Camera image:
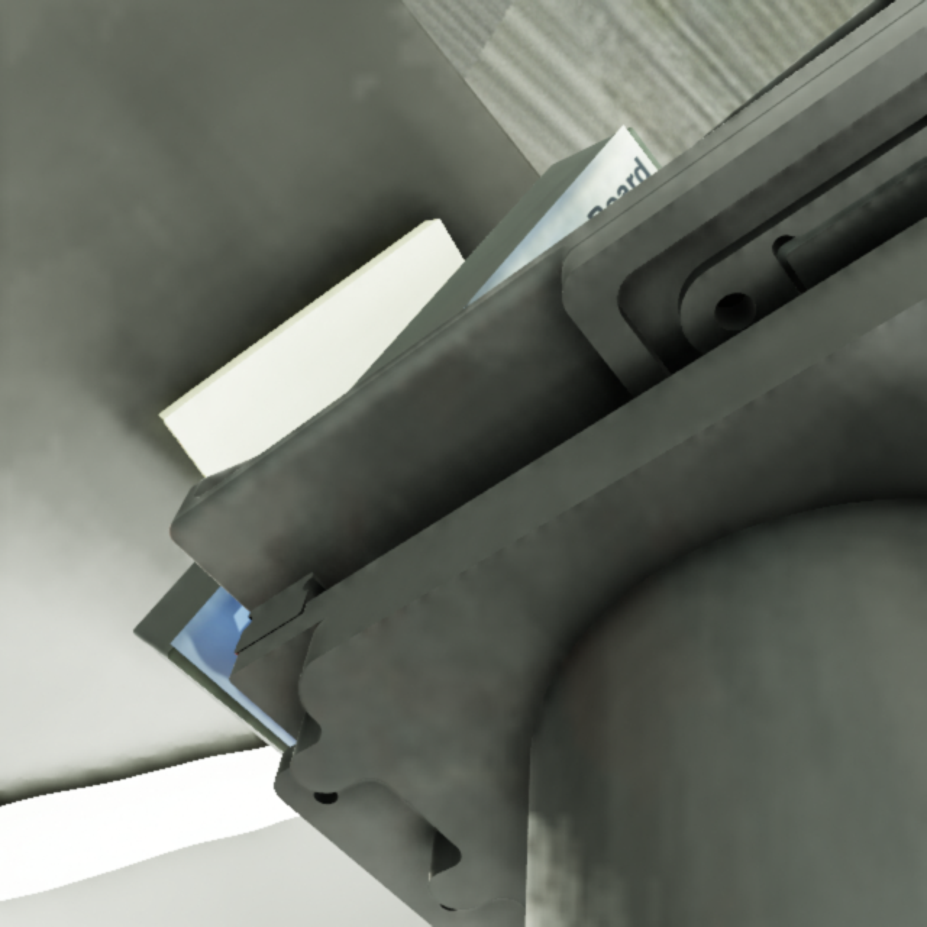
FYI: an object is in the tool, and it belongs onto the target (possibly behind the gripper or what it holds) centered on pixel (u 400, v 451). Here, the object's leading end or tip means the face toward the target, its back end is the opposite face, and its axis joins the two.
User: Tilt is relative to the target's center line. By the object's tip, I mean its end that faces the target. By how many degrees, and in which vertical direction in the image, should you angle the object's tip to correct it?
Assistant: 8° up
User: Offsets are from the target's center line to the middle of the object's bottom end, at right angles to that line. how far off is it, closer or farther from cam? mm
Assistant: closer, 5.0 mm
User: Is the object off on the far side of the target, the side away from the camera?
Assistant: No
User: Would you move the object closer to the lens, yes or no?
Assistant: No
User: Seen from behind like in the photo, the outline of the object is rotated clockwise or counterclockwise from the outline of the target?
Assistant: counterclockwise
